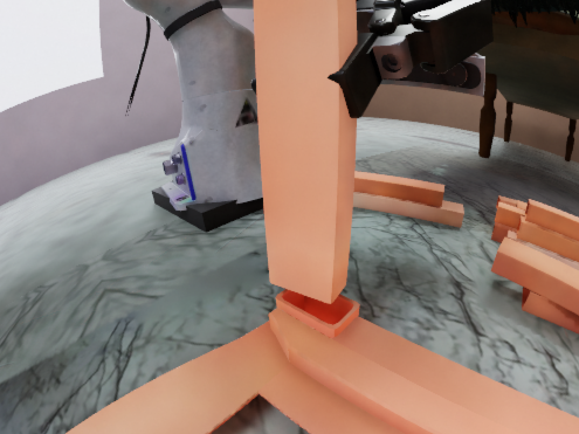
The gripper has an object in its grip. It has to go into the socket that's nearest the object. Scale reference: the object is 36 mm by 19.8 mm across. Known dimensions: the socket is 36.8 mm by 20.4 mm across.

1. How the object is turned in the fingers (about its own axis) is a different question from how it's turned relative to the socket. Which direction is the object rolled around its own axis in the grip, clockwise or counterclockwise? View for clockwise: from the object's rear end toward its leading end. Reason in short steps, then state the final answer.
Across its leading end, its midline runs from [279, 273] to [339, 293]
Square in the fingers, that would run from [281, 271] to [337, 295]
So it's rolled about 8° counterclockwise
Final answer: counterclockwise

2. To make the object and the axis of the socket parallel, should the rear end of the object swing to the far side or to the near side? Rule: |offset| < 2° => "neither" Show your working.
If it were straight, the object would be seen about 53° from end-on
It's seen about 54° from end-on
Its rear end leans 54 - 53 = 1° to the far side, so its leading end points to the near side
Final answer: neither

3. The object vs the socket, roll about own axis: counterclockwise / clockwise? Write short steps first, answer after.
Across its leading end, its midline runs from [279, 273] to [339, 293]
Matched to the socket, that would run from [283, 270] to [336, 296]
So it's rolled about 11° counterclockwise
Final answer: counterclockwise

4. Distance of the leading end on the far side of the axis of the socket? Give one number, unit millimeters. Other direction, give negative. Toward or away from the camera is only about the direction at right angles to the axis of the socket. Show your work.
Leading end at [308, 282], socket at [316, 301]
Gap along the axis ≈ 9.3 mm
Pushed straight in, it lands at [308, 296]
Its miss has a component of 4.7 px to the far side
Scale that way ≈ 1.21 px/mm
Offset = 4.7 / 1.21 = 3.9 mm
Final answer: 3.9

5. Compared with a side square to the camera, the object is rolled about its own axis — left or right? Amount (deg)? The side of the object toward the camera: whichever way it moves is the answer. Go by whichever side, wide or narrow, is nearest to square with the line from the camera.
left, 29°
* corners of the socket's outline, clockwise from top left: [278, 297], [302, 279], [356, 304], [333, 327]
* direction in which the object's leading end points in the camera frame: [0.02, 0.84, 0.54]
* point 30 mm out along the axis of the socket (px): [315, 251]
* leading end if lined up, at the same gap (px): [316, 287]
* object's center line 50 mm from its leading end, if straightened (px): [303, 188]
